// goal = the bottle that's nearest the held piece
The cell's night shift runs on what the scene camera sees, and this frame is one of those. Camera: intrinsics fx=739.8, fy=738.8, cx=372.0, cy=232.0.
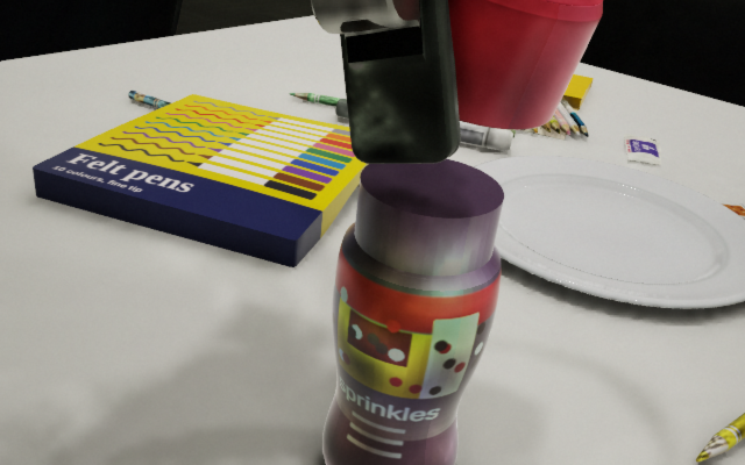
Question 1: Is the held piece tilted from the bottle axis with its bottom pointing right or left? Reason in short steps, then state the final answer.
Bottom at (450, 72)
10 mm back along its center line: (465, 32)
If it were straight, that would be at (457, 29)
The difference has a component of 8.6 px right
At about 4.47 px/mm, that's 8.6 / 4.47 = 1.9 mm
Its top leans asin(1.9 / 10) = 11° that way, so its bottom points left
Answer: Left

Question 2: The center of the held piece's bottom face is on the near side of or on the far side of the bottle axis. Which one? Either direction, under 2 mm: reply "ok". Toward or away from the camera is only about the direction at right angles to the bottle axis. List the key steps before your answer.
Bottom at (450, 72), bottle at (432, 183)
Gap along the axis ≈ 39.7 mm
Pushed straight on, it lands at (426, 224)
Its miss has a component of 41.6 px to the near side
Scale that way ≈ 1.55 px/mm
Offset = 41.6 / 1.55 = 26.8 mm
Answer: Near side

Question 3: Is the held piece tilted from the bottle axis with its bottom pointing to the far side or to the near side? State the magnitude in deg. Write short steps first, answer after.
If it were straight, the held piece would be seen about 75° from end-on
It's seen about 71° from end-on
Its top leans 75 - 71 = 4° to the near side, so its bottom points to the far side
Answer: Far side, 4°

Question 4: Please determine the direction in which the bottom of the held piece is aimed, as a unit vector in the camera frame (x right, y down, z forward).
[-0.29, 0.79, 0.54]

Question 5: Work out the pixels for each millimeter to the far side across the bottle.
1.4

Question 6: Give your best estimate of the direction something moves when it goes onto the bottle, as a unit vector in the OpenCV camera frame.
[-0.11, 0.88, 0.47]

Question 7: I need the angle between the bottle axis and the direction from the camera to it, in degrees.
67°
